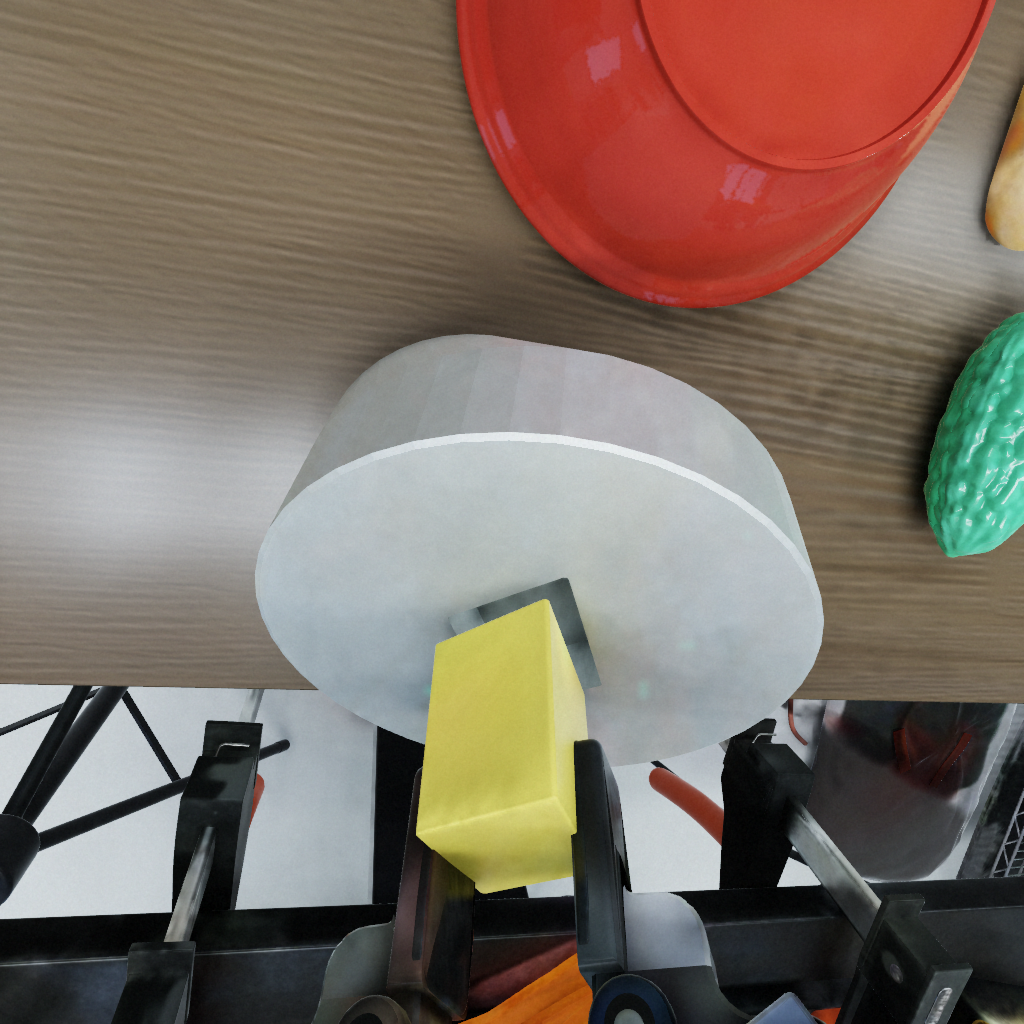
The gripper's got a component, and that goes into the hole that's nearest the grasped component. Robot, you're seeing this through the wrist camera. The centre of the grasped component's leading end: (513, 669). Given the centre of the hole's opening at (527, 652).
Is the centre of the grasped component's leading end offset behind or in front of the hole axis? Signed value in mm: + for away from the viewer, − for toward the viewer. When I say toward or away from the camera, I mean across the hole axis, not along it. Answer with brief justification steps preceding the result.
Leading end at (513, 669), hole at (527, 652)
Gap along the axis ≈ 4.6 mm
Pushed straight in, it lands at (515, 652)
Its miss has a component of 1.0 px away from the viewer
Scale that way ≈ 2.4 px/mm
Offset = 1.0 / 2.4 = 0.4 mm
Answer: +0.4

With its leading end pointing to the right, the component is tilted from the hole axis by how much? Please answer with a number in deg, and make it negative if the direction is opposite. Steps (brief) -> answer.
Leading end at (513, 669)
30 mm back along its center line: (514, 809)
If it were straight, that would be at (497, 808)
The difference has a component of 17.4 px to the right
At about 5.26 px/mm, that's 17.4 / 5.26 = 3.3 mm
Its rear end leans asin(3.3 / 30) = 6° that way, so its leading end points to the left
Answer: -6
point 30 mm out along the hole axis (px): (514, 785)
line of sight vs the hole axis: 57 deg
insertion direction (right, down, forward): [0.10, -0.70, 0.71]
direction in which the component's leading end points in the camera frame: [-0.01, -0.71, 0.71]
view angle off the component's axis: 59 deg
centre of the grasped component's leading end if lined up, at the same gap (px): (525, 670)
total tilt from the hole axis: 6 deg
